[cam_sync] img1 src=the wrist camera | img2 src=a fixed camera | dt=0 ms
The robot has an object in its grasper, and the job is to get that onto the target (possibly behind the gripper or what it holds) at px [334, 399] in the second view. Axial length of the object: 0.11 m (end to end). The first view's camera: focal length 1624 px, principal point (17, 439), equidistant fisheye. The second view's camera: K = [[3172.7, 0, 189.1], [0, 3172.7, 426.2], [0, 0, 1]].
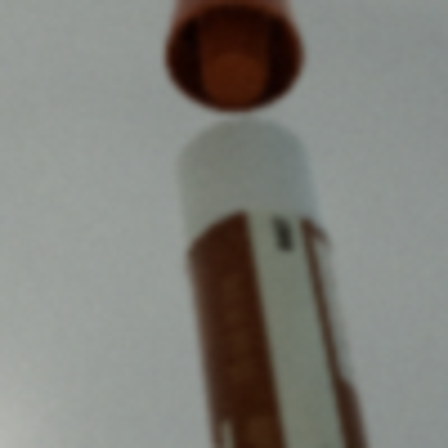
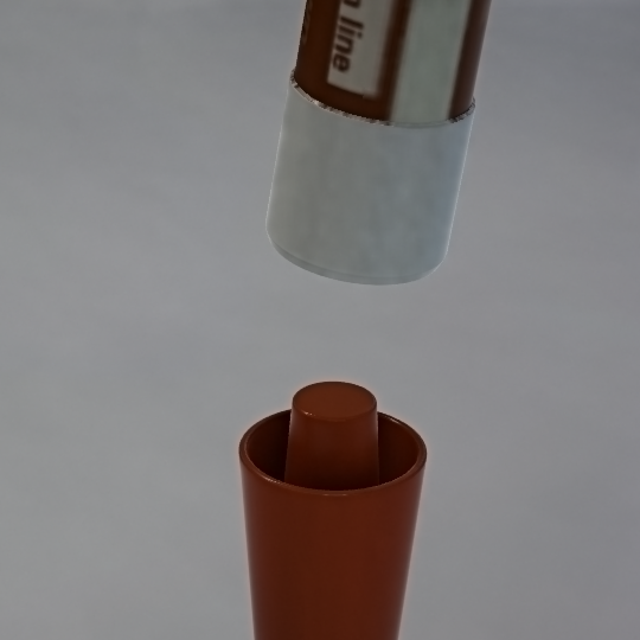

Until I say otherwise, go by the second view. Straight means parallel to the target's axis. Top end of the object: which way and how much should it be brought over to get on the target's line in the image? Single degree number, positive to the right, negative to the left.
-7°
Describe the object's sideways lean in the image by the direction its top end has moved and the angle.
Right, 7°
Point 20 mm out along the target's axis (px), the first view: (237, 171)
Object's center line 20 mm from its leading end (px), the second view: (388, 55)
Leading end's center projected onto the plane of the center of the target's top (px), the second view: (349, 404)
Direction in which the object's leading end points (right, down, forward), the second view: [-0.13, 0.87, 0.47]
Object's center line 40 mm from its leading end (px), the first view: (283, 409)
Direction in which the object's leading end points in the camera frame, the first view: [-0.02, -0.78, 0.63]
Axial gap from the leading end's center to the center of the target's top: 17 mm
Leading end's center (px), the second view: (354, 247)
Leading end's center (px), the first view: (242, 167)
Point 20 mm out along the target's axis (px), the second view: (340, 215)
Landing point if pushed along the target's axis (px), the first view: (239, 90)
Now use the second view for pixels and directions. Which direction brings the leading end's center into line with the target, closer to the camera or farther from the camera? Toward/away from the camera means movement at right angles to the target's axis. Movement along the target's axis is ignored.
Farther
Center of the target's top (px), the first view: (234, 81)
